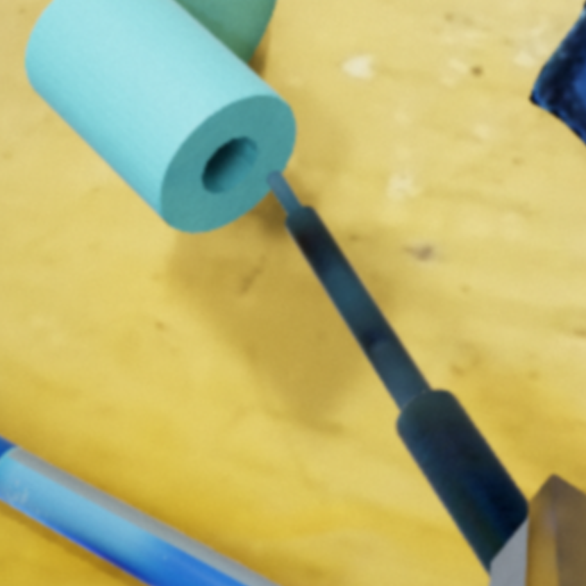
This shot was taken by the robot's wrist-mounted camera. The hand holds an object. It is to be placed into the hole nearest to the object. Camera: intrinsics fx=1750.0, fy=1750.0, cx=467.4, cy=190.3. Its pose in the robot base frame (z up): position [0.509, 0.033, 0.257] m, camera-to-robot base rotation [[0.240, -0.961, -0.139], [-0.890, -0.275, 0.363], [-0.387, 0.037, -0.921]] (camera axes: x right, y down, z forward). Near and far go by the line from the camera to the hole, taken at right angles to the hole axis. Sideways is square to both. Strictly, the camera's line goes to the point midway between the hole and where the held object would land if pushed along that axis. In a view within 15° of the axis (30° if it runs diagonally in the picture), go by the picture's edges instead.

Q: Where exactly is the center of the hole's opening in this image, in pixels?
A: x=230, y=165

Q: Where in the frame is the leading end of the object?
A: x=273, y=177

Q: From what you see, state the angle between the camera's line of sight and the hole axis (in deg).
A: 54.8

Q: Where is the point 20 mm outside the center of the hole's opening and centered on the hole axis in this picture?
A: x=320, y=251

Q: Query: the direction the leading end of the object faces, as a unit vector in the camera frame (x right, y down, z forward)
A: [-0.47, -0.61, 0.64]

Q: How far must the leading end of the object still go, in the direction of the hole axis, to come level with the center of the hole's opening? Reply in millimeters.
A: 4.9 mm

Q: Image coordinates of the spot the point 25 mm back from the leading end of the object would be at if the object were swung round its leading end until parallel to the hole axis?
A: x=391, y=287

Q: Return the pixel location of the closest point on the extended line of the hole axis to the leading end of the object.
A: x=251, y=185

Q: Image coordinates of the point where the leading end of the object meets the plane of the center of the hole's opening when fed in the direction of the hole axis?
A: x=252, y=156

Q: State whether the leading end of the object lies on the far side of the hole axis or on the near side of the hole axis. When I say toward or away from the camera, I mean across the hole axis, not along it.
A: far side

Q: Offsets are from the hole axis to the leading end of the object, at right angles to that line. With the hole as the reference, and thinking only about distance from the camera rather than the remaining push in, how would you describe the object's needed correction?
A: Closer to the camera

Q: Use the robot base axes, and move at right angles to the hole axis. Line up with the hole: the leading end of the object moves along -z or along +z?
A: +z

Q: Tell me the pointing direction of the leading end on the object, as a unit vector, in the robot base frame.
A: [0.38, 0.82, -0.43]

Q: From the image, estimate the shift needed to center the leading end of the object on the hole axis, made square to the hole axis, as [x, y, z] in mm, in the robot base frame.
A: [-1.5, 1.3, 3.3]

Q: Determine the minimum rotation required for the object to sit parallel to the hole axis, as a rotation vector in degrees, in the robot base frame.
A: [13, -4, 5]

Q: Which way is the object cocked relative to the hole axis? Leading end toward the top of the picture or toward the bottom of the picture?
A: up

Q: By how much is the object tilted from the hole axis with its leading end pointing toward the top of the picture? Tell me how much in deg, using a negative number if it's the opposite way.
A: 9.6

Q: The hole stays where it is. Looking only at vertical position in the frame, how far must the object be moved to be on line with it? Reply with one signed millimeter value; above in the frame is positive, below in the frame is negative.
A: -2.9 mm

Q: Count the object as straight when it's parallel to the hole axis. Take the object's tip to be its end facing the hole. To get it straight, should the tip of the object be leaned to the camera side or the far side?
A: Lean it 10.9° to the camera side.

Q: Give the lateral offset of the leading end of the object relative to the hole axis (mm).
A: 3.8
